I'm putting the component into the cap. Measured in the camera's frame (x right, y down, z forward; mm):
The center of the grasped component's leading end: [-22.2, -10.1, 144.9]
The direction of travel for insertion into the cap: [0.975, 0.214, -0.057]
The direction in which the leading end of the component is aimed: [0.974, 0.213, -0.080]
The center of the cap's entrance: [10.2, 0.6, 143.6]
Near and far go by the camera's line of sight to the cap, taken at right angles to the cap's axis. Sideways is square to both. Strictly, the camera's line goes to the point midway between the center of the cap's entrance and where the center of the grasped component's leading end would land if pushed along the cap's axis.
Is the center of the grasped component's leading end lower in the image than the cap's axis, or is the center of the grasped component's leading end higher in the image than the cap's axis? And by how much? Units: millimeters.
Higher, 3.5 mm

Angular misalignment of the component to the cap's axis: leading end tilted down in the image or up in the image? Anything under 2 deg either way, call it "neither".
neither

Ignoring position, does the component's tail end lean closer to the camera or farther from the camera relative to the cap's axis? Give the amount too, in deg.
Farther, 1 deg

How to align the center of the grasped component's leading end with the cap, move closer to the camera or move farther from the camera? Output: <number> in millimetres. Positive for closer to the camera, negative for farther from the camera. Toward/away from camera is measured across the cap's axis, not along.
-0.6
